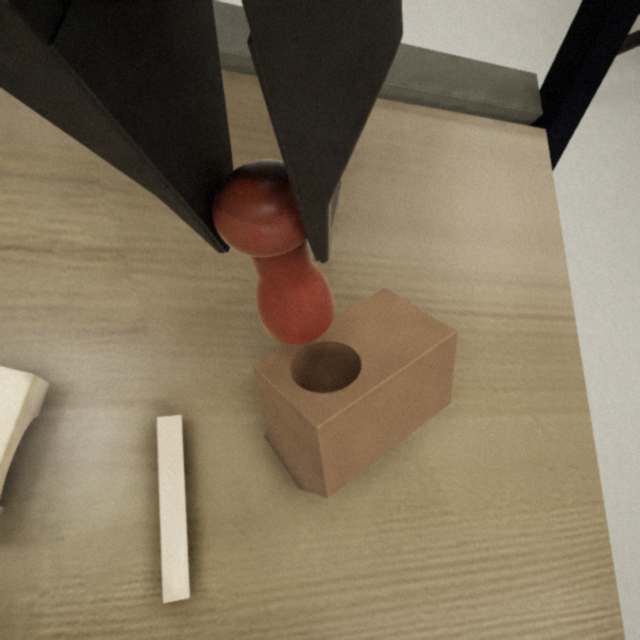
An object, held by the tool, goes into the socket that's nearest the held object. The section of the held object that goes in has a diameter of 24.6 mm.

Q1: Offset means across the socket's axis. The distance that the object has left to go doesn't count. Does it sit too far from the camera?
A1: Yes.
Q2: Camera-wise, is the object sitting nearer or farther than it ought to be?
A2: farther
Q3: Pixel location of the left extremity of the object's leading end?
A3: [263, 321]
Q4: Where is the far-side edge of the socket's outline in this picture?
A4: [321, 341]
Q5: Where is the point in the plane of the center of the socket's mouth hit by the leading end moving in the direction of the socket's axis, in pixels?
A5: [306, 362]
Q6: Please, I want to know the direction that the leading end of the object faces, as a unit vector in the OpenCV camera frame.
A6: [0.14, 0.57, 0.81]
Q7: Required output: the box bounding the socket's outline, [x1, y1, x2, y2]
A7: [290, 341, 361, 392]
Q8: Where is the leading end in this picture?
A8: [298, 315]
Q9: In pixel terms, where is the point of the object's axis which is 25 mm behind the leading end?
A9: [283, 265]
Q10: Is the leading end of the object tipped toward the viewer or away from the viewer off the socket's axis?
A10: Away
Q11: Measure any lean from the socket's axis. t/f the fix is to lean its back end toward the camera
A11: false
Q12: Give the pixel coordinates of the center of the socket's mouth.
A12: [325, 365]
